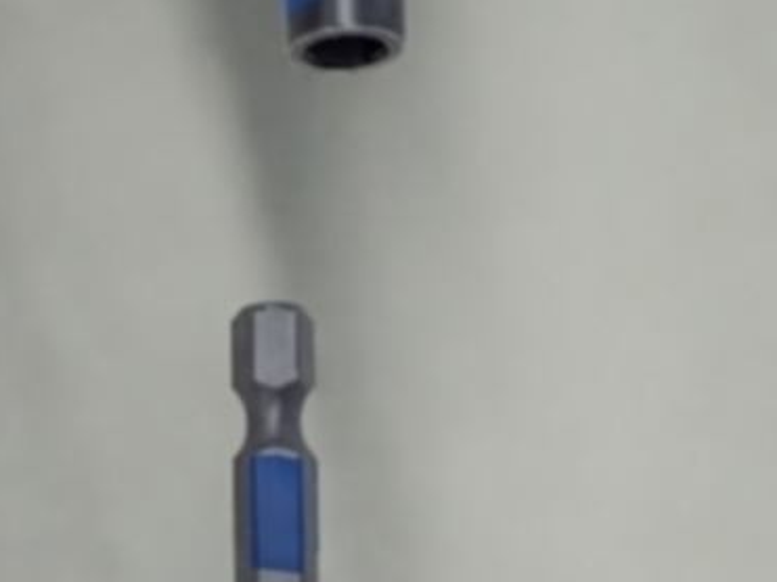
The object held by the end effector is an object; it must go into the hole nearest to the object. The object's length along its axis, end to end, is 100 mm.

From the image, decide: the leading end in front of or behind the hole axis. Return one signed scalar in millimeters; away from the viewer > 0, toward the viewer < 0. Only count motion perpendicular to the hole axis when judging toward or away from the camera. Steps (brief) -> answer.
Leading end at (271, 308), hole at (345, 52)
Gap along the axis ≈ 21.7 mm
Pushed straight in, it lands at (267, 49)
Its miss has a component of 7.7 px toward the viewer
Scale that way ≈ 4.48 px/mm
Offset = 7.7 / 4.48 = 1.7 mm
Answer: -1.7
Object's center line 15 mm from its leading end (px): (274, 485)
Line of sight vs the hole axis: 70°
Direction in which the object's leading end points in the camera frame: [-0.01, -1.00, 0.06]
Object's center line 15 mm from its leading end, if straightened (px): (274, 487)
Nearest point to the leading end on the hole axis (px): (349, 309)
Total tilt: 4°
